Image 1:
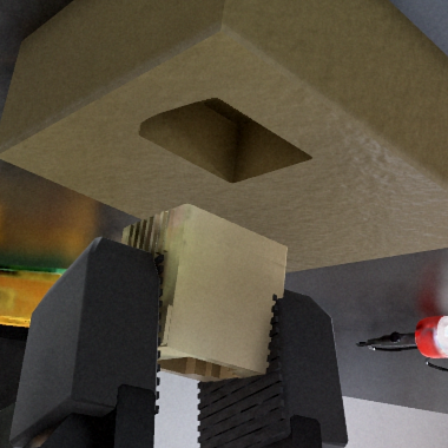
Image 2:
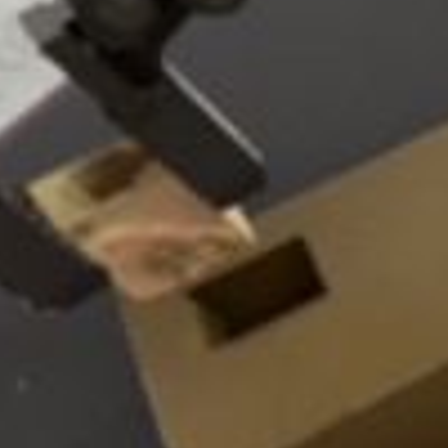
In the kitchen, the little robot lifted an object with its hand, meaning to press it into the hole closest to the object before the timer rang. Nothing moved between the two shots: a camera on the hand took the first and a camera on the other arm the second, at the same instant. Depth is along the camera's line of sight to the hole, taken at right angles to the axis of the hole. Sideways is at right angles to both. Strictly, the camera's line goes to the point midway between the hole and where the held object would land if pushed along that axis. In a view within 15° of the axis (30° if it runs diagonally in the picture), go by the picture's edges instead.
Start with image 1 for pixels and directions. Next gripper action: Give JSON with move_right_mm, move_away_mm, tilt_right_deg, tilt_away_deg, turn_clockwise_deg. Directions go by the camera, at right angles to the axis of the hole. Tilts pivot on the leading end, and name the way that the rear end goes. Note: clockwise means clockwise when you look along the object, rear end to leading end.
{"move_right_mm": 0.5, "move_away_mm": 0.0, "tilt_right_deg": -1, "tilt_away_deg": 2, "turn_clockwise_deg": 3}

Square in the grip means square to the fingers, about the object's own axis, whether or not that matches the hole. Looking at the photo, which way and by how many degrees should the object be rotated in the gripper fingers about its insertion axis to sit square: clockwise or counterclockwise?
counterclockwise, 9°

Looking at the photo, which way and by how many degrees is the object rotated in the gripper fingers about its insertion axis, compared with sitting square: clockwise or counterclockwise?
clockwise, 9°

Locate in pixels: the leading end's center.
[203, 237]

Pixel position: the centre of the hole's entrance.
[220, 143]

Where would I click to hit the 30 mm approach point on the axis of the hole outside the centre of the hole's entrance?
[186, 378]

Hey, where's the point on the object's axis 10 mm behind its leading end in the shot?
[192, 316]

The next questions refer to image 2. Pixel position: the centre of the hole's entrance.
[249, 295]

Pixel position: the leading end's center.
[185, 248]

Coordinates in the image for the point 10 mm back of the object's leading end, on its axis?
[131, 206]

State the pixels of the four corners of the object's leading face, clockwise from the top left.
[113, 255], [230, 194], [256, 241], [136, 305]

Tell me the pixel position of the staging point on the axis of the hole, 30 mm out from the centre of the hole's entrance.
[95, 173]

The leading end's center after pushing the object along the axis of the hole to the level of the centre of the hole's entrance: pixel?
[247, 297]

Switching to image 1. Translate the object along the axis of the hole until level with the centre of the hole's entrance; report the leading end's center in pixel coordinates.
[217, 143]

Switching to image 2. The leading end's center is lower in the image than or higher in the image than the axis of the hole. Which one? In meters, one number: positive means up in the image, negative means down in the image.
0.000
